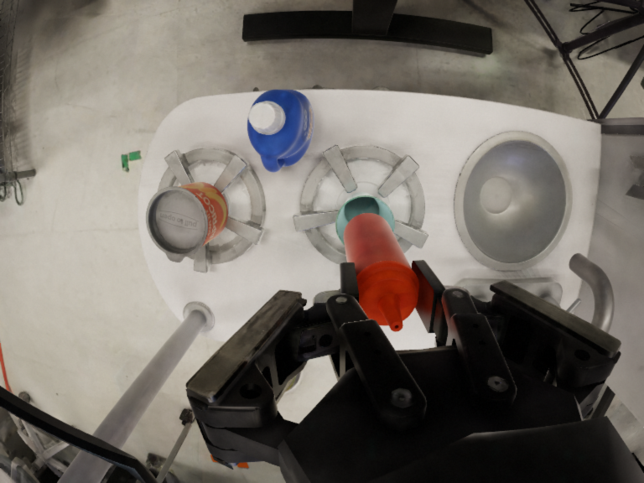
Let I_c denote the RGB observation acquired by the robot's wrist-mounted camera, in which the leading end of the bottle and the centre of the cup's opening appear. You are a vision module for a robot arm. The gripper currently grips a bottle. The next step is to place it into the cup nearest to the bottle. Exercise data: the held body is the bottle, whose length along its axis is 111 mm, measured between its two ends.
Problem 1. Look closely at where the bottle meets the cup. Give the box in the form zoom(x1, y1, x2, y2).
zoom(240, 180, 430, 370)
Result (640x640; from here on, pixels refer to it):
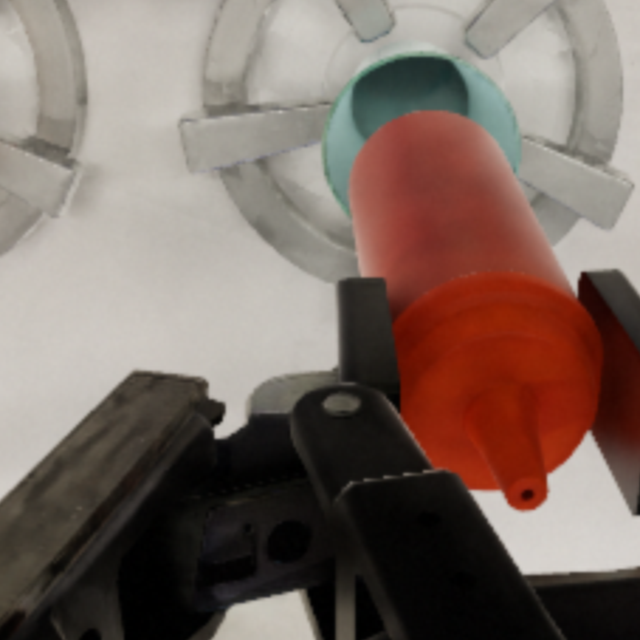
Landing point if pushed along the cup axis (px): [419, 151]
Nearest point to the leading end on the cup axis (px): [431, 186]
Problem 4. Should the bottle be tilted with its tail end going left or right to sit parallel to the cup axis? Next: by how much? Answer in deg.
3 degrees left
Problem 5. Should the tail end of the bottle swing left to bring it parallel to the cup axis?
Yes
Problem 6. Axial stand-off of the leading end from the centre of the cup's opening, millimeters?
Can't tell exactly when looking along the axis: roughly 30 to 59 mm. A side view would help.
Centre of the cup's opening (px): [421, 151]
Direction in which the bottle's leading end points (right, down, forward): [0.01, -0.36, 0.93]
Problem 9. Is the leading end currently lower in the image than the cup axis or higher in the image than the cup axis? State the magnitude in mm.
0 mm
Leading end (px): [429, 186]
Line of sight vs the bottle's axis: 21 degrees
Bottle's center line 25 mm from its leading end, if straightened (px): [437, 219]
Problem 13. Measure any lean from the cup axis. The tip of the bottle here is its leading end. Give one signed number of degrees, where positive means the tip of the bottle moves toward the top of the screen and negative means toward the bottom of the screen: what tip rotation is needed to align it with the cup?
-6
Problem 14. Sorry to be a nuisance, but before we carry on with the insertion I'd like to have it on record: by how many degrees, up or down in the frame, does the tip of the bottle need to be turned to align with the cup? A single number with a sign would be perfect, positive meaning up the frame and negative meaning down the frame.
-6°
